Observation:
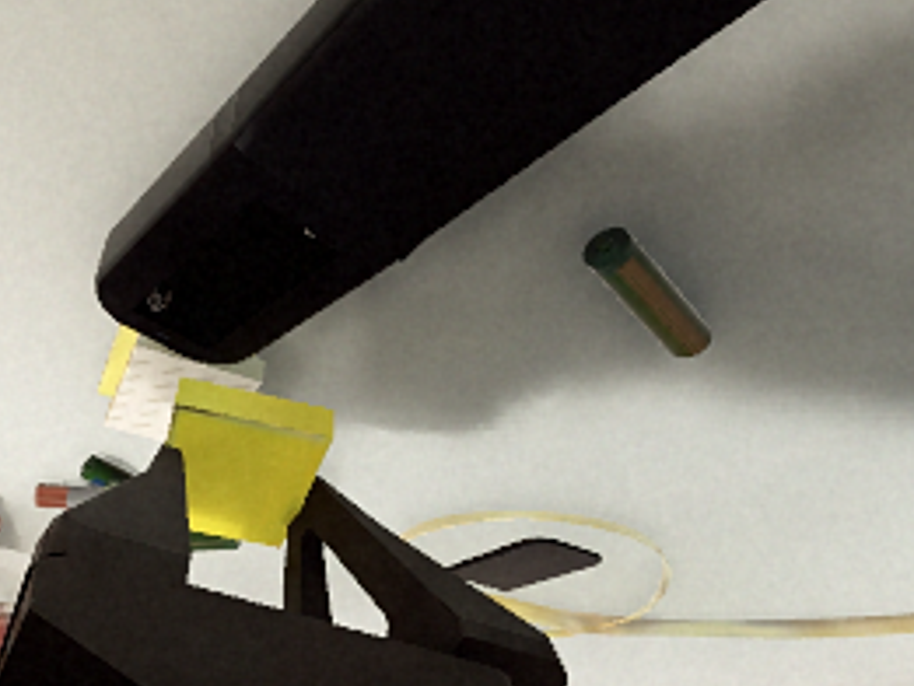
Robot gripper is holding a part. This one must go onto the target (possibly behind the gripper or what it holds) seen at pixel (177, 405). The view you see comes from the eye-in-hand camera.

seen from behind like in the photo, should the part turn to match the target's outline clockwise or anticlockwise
clockwise
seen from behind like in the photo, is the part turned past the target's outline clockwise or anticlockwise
anticlockwise
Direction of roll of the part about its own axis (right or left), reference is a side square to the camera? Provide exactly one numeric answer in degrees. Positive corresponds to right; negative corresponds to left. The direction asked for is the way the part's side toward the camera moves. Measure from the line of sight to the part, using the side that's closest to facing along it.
+7
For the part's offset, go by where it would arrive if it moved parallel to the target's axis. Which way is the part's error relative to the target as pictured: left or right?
Right
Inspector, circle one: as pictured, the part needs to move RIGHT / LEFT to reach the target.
Left
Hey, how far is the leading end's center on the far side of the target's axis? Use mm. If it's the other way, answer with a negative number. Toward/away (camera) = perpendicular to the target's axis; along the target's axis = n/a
-26
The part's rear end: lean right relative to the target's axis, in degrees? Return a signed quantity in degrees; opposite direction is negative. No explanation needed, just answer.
-1
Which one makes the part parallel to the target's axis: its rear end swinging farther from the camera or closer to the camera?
Farther
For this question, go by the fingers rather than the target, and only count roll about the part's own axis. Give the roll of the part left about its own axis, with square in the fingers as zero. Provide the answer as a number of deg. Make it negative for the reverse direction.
+9
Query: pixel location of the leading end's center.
(236, 456)
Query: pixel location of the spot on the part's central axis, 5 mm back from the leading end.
(234, 472)
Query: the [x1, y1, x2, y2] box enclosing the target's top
[104, 345, 261, 453]
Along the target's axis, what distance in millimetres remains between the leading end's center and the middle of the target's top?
27 mm
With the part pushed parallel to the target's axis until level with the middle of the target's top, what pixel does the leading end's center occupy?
(248, 367)
